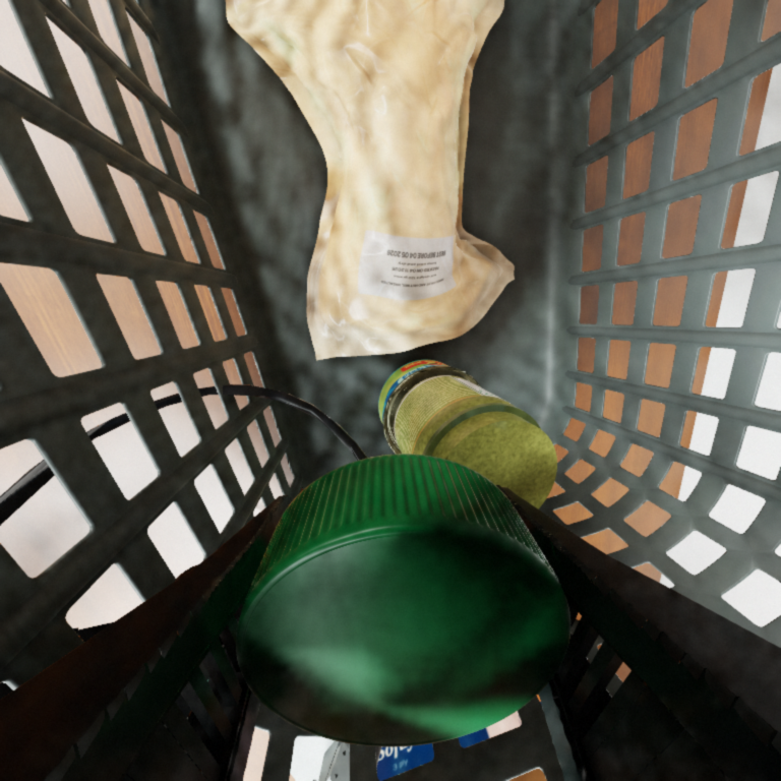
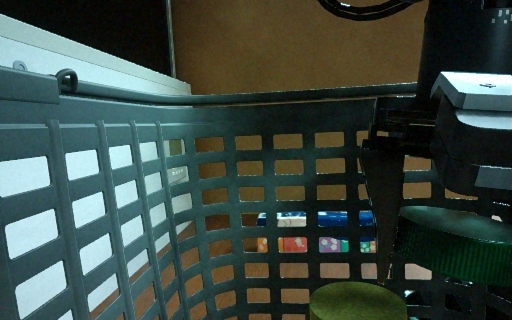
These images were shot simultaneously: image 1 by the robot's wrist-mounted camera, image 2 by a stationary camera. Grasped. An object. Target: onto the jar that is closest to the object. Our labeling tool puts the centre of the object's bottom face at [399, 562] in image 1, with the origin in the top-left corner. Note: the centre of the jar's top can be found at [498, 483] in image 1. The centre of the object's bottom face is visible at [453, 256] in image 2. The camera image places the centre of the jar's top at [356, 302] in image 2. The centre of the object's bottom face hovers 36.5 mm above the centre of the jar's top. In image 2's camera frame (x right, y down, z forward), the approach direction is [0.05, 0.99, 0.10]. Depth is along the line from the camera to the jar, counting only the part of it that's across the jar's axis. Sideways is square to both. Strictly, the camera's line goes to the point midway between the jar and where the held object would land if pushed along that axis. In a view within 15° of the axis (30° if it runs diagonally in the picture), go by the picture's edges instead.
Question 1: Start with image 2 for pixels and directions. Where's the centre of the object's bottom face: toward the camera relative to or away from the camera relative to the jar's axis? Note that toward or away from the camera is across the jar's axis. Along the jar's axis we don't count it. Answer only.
toward

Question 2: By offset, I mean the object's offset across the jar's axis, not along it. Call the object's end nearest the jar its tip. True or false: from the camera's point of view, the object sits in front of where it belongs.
True

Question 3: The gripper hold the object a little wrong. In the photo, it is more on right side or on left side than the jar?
Right side

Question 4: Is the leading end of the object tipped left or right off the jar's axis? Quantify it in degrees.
left, 8.1 degrees

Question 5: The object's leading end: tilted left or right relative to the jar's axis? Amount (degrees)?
left, 8.1 degrees
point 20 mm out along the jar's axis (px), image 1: [529, 516]
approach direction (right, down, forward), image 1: [-0.18, -0.28, 0.94]
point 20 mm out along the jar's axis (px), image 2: [355, 271]
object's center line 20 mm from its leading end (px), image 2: [459, 221]
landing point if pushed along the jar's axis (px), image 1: [379, 479]
